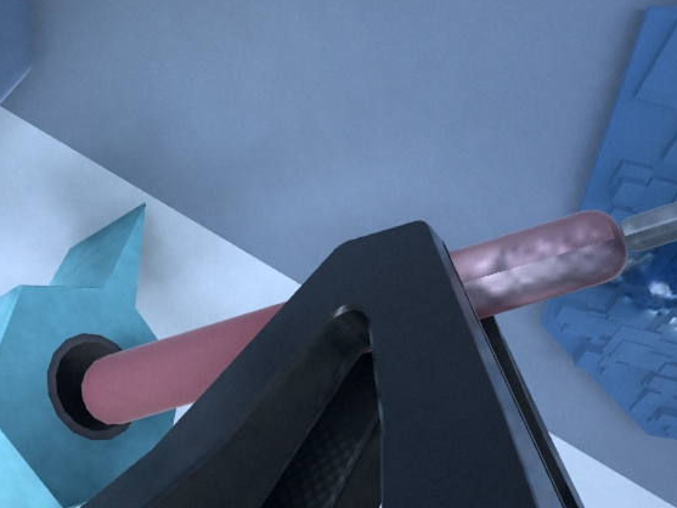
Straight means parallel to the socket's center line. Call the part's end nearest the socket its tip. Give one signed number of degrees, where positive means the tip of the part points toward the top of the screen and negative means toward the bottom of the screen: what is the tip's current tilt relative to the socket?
3.8
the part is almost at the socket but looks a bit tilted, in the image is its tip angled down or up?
its tip is angled up.
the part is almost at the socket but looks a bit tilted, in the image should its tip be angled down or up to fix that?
its tip should be angled down.
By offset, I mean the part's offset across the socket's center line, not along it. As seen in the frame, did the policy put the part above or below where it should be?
Below
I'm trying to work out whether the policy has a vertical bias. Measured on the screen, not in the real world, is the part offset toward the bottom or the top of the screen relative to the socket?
Bottom
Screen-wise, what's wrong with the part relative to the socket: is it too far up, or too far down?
It's too far down on the screen.
